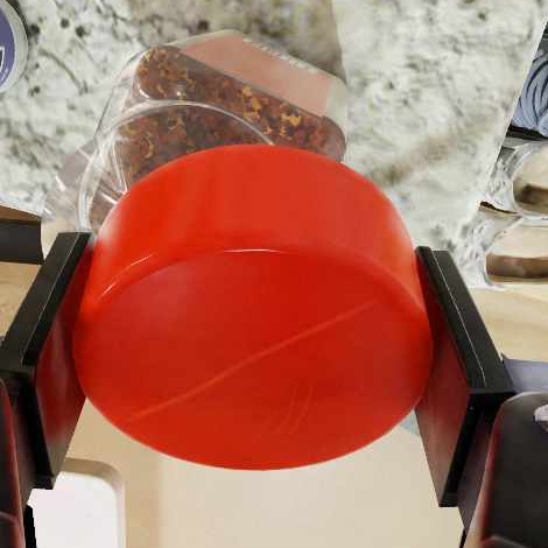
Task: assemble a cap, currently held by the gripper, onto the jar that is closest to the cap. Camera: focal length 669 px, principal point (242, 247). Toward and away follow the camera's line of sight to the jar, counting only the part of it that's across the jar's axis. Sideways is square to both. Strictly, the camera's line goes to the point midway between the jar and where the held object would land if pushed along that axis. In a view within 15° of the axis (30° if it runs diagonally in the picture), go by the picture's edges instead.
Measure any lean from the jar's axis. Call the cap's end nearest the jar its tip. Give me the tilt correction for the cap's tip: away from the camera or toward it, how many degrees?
Away from the camera, 16°

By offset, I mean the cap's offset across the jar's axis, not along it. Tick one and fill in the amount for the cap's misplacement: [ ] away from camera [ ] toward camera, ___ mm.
Toward camera, 9 mm

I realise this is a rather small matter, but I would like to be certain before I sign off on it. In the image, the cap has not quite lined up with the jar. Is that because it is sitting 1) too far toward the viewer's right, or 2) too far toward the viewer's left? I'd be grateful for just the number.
1

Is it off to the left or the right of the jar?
right

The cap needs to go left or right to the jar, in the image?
Left

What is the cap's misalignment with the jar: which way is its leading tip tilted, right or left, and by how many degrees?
Left, 15 degrees
